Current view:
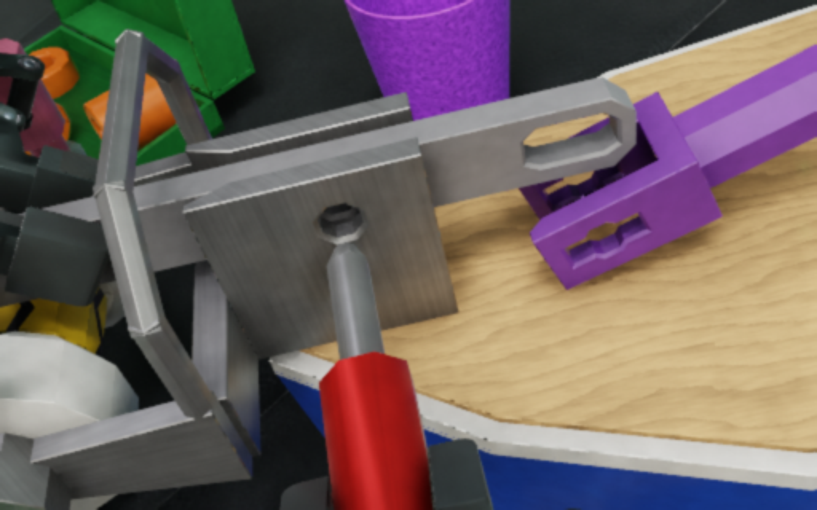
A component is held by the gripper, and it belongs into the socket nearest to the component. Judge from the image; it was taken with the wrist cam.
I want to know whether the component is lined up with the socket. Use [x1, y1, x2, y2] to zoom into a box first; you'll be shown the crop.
[210, 160, 420, 370]
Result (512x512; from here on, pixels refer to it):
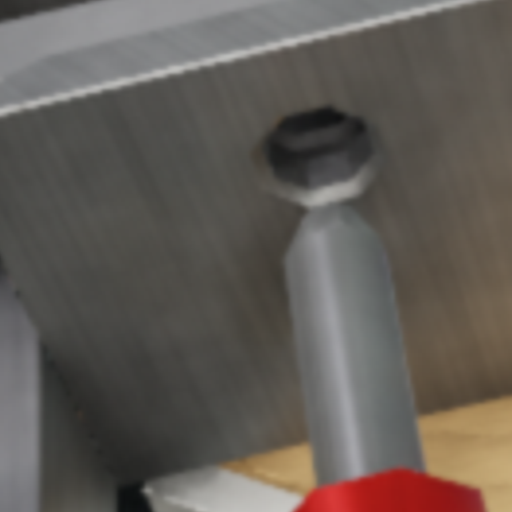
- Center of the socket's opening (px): (319, 156)
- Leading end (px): (329, 218)
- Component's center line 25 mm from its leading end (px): (367, 450)
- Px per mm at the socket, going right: 11.6
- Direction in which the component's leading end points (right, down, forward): [-0.16, -0.71, 0.68]
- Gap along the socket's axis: 10 mm
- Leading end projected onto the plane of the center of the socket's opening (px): (319, 141)
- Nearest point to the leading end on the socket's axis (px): (329, 233)
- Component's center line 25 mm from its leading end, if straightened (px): (357, 450)

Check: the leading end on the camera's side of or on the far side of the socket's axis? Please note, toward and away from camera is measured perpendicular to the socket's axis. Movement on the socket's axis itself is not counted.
Camera's side
